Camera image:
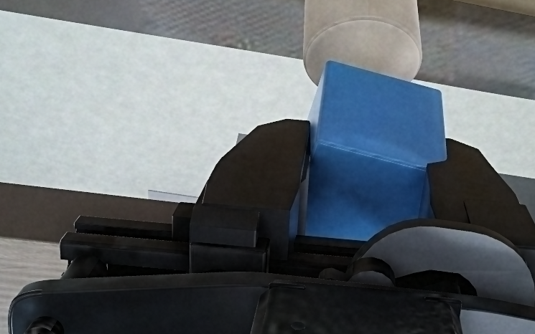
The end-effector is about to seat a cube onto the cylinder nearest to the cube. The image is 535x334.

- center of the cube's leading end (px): (366, 122)
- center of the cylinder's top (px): (362, 62)
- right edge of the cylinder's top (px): (422, 60)
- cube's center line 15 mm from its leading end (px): (364, 163)
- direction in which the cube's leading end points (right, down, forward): [0.08, -0.60, 0.79]
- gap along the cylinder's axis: 19.6 mm
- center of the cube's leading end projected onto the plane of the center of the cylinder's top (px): (364, 62)
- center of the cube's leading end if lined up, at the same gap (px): (364, 122)
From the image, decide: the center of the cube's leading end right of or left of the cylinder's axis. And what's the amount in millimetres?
0.5 mm right
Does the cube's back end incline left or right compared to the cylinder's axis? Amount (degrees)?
3° left
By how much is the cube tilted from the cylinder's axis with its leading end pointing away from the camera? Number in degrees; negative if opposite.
+14
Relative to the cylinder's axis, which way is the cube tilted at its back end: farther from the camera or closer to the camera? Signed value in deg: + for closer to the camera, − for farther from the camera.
+14
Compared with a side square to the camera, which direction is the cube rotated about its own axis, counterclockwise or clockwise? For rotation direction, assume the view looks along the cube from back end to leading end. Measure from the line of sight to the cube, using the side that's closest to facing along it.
clockwise
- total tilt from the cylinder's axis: 14°
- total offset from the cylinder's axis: 0.5 mm
